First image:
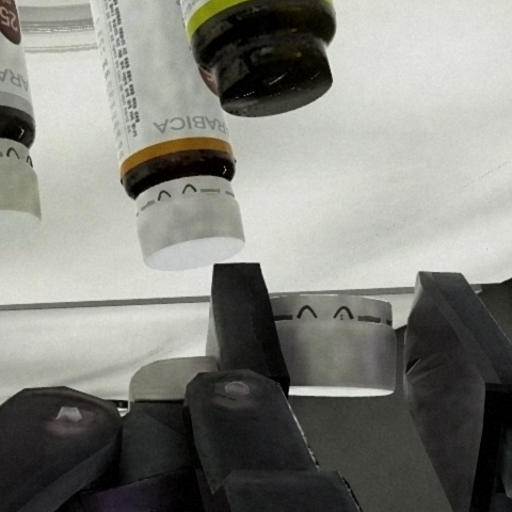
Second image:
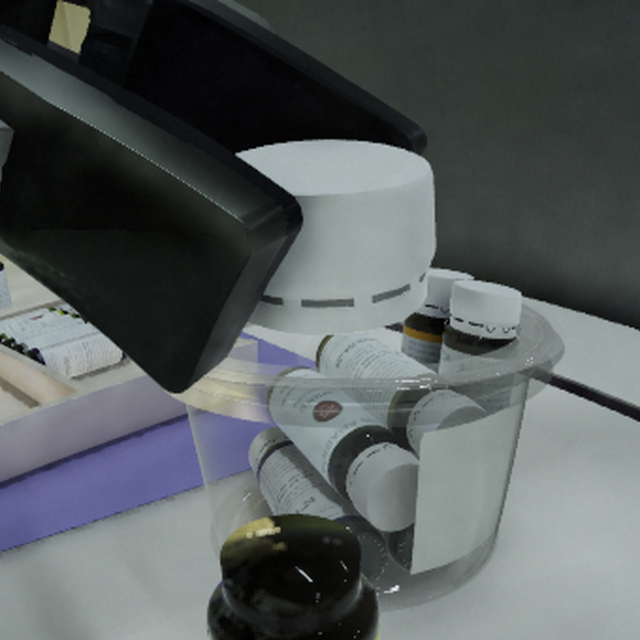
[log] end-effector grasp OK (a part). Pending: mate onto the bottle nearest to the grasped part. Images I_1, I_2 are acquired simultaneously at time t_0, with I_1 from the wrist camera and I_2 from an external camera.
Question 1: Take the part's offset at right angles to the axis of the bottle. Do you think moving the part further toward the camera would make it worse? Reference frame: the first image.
No
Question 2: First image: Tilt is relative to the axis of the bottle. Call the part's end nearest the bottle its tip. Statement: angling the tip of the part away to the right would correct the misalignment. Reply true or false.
false
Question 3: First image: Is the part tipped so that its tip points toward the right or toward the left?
Its tip points toward the right.
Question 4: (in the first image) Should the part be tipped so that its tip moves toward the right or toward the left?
Its tip should move toward the left.
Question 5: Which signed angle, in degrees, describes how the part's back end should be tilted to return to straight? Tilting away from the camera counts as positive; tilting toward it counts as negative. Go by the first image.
-4°
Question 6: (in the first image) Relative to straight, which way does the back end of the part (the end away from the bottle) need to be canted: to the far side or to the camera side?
Camera side
